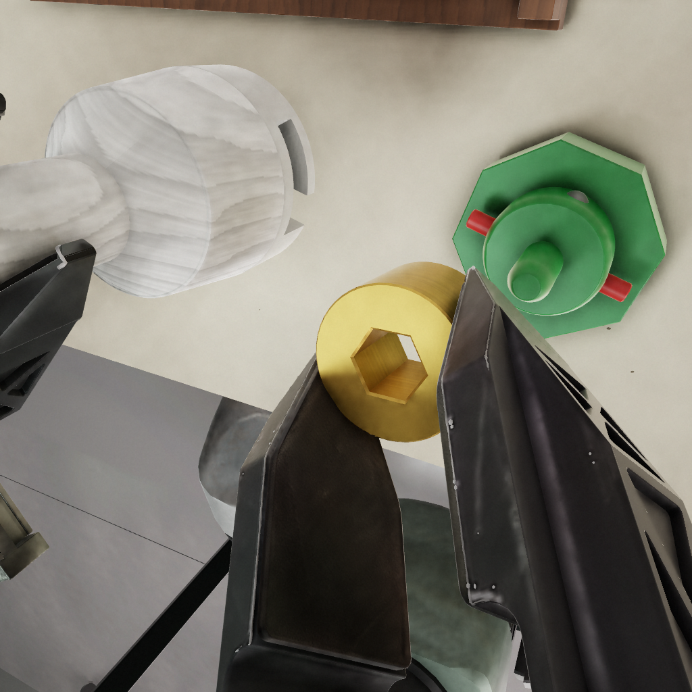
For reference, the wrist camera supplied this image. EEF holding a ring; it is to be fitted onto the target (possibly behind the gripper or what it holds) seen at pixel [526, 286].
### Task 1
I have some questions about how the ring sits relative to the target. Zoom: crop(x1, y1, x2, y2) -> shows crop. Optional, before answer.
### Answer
crop(290, 150, 610, 470)
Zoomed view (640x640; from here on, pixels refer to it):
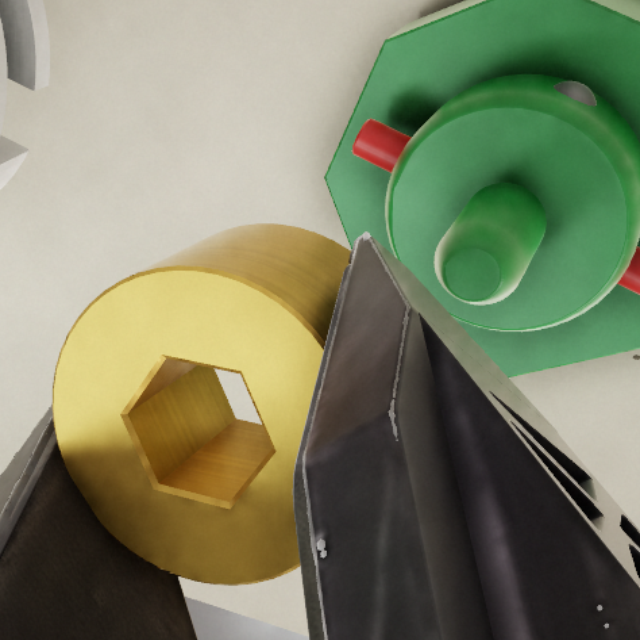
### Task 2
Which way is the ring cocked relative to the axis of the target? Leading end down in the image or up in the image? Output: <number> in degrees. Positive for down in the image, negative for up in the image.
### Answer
7
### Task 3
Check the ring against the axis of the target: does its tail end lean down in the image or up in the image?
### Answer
up
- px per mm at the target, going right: 10.2
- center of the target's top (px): (472, 273)
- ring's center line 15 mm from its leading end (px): (206, 423)
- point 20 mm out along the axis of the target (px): (424, 351)
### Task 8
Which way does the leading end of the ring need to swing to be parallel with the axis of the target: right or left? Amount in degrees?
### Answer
left, 2°
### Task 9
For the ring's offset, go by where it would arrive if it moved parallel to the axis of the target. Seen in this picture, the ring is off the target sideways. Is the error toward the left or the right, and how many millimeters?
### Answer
Toward the left, 11.6 mm
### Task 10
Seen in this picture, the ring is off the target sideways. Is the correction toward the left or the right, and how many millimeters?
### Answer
Toward the right, 11.6 mm
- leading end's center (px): (274, 368)
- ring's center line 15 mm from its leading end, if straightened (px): (210, 445)
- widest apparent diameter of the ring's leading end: 295 px
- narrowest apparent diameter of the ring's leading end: 264 px
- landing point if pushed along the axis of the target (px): (358, 269)
